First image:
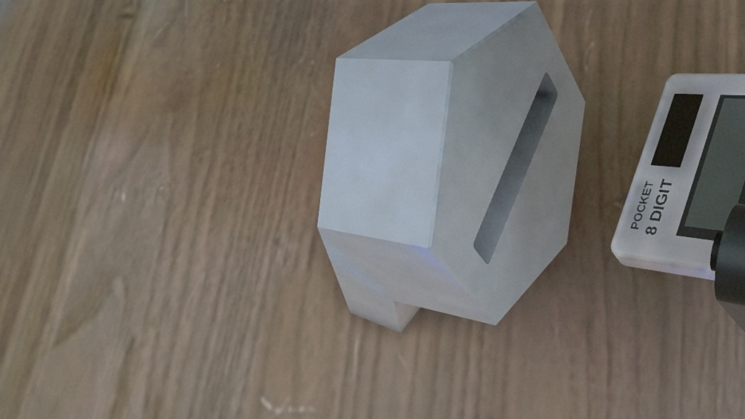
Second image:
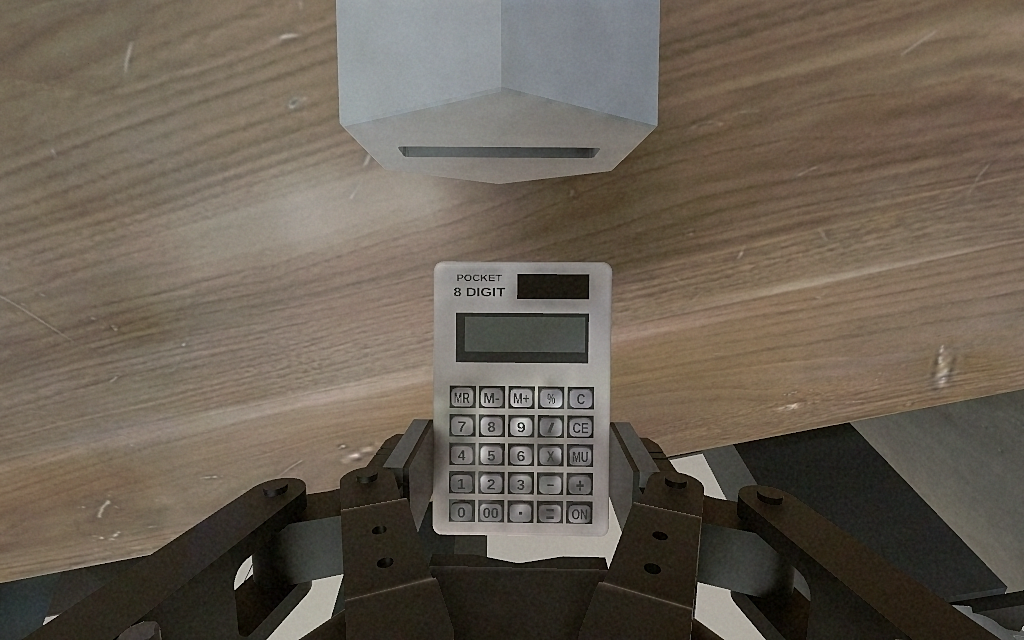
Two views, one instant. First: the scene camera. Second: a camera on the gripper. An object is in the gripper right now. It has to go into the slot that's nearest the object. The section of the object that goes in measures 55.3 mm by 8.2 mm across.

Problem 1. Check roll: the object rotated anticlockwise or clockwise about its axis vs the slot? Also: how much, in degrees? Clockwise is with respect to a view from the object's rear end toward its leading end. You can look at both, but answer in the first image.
3° anticlockwise

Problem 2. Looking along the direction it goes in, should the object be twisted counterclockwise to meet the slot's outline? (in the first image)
No.

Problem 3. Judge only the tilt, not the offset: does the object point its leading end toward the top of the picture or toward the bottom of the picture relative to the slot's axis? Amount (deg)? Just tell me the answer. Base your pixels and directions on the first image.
1° down

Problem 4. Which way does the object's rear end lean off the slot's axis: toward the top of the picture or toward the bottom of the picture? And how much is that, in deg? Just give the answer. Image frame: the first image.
1° up

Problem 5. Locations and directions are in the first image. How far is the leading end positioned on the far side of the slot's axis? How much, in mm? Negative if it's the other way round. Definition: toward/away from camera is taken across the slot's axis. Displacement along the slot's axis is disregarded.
8

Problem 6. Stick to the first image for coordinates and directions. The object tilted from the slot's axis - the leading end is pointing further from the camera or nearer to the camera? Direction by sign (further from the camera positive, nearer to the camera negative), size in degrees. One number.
4

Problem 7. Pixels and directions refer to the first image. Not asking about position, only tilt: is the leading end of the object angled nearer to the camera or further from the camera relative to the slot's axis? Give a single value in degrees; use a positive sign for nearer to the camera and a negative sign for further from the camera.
-4
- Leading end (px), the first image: (643, 166)
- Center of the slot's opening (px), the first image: (517, 165)
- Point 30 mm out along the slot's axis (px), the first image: (620, 176)
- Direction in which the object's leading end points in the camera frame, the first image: [-0.75, -0.11, 0.66]
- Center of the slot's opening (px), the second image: (499, 152)
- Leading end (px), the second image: (522, 262)
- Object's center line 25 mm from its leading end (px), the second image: (522, 341)
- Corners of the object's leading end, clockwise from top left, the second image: (434, 260), (611, 261), (607, 264), (438, 263)
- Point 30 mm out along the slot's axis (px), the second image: (500, 253)
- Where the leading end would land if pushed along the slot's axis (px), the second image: (522, 157)
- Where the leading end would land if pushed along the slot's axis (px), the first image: (532, 155)
